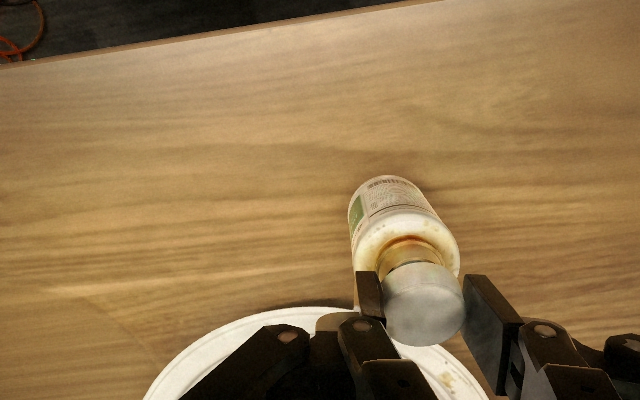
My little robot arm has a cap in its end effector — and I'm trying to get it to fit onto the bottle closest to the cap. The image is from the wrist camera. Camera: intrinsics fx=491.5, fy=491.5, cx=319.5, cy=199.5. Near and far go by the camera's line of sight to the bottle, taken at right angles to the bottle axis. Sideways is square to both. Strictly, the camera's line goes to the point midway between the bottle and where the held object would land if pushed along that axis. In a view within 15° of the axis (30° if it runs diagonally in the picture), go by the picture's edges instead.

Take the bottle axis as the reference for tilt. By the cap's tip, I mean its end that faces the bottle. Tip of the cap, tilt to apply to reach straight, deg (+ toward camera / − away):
-14.6°
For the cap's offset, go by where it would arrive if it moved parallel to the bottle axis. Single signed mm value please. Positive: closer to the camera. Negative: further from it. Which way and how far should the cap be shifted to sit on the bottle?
-2
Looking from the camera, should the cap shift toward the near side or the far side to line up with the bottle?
Far side
